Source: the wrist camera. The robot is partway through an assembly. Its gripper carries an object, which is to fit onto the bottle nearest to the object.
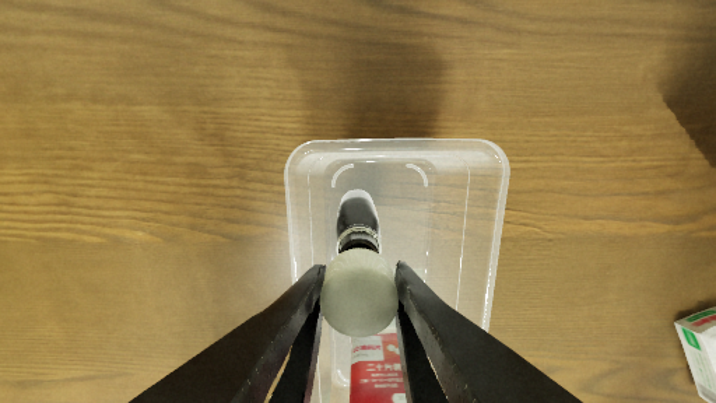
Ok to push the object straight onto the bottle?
No. Move the object 6.5 mm away from the camera. Then push it straight on.
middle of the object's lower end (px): (359, 280)
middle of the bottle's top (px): (359, 258)
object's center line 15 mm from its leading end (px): (359, 303)
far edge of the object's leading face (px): (359, 311)
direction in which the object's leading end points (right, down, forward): [0.01, -0.19, 0.98]
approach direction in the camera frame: [0.00, -0.21, 0.98]
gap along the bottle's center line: 33.0 mm
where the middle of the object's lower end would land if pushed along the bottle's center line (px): (358, 247)
